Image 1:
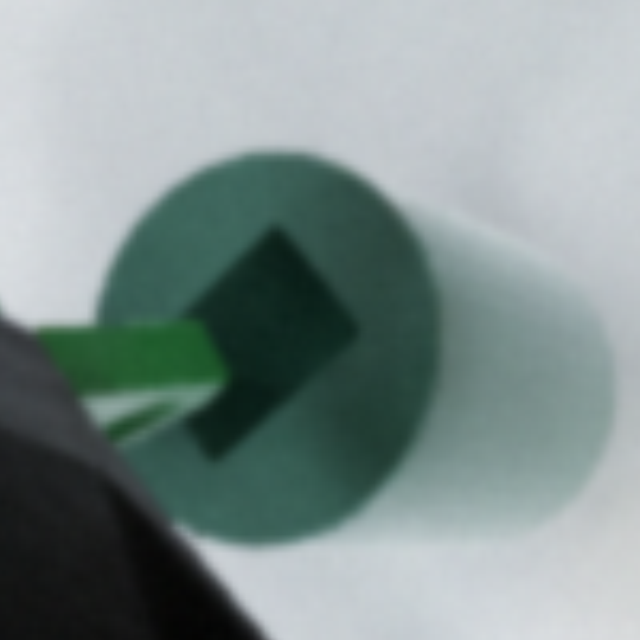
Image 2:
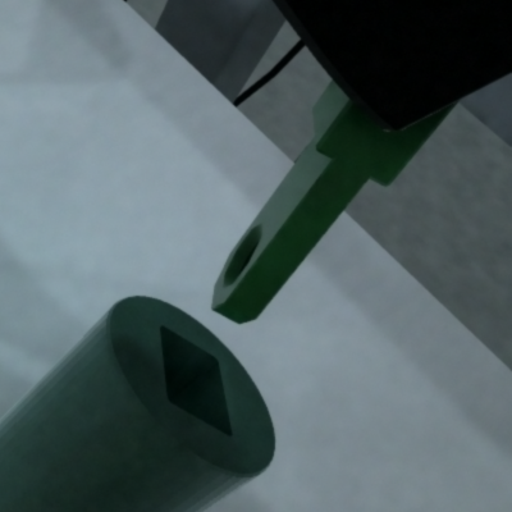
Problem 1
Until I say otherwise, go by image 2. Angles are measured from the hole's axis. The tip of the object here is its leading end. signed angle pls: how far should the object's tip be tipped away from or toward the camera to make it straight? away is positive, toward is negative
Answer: -6.7°

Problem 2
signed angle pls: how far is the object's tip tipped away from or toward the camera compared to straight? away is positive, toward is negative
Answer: +6.7°

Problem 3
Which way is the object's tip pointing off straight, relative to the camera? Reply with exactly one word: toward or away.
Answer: away

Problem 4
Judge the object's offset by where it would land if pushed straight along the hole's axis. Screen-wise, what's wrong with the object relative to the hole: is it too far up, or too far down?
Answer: It's too far up on the screen.

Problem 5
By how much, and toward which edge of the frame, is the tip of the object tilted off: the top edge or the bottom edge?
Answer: 9.4° toward the bottom edge

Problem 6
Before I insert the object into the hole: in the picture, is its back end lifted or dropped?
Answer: Lifted

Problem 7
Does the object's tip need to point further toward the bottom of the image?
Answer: No

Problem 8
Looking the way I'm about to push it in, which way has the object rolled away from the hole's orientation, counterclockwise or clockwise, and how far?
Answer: Clockwise, 12.8°.

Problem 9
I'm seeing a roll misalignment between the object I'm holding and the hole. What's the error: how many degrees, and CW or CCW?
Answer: 12.8° CW
